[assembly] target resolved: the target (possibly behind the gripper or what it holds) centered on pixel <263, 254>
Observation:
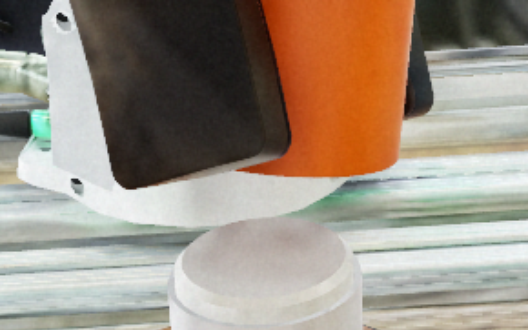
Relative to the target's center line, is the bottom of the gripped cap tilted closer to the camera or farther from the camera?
Closer
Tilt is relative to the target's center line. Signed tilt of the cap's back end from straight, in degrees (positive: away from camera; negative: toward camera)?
+13°
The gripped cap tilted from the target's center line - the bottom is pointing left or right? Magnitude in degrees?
7 degrees left
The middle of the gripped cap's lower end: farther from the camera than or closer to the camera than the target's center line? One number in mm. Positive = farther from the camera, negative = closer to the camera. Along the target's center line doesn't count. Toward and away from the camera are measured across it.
2.4
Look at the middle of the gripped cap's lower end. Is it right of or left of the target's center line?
Right
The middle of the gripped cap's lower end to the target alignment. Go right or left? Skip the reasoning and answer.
Left
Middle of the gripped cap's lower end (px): [287, 152]
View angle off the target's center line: 62 degrees
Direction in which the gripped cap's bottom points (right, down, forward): [-0.06, 0.94, 0.33]
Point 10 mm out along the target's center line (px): [259, 182]
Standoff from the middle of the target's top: 12.7 mm
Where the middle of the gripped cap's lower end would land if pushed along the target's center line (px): [291, 243]
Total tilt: 15 degrees
